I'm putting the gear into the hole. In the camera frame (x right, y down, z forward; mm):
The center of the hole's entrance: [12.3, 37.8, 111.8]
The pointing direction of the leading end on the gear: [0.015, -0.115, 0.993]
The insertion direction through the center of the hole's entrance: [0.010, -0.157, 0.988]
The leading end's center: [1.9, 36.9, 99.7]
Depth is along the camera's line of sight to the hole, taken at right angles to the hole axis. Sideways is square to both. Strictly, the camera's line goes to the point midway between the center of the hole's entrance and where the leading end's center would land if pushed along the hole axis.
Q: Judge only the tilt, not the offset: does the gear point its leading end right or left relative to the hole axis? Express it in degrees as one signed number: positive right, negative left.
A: 0.0
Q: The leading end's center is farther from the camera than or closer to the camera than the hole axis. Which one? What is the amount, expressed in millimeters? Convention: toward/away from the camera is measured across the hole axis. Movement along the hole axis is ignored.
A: 4 mm closer
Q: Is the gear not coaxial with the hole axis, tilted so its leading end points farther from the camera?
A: yes
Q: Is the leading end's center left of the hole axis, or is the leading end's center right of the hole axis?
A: left
